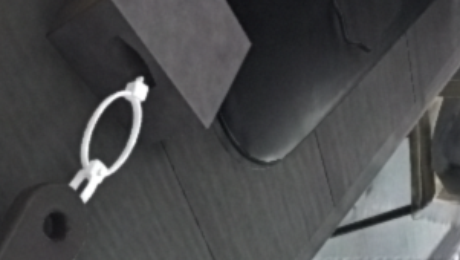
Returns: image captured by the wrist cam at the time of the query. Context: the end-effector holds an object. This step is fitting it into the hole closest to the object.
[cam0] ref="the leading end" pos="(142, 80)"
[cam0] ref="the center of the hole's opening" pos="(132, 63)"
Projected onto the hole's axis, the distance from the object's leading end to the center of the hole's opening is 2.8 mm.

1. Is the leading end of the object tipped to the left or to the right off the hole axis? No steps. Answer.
right
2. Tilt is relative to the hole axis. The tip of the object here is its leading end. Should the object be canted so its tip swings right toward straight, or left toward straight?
Left
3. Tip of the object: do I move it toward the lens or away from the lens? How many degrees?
Away from the lens, 5.1°
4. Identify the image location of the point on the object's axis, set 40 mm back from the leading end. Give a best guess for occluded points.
(66, 209)
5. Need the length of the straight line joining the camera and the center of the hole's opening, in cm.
16.3 cm
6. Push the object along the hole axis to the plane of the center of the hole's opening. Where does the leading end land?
(147, 71)
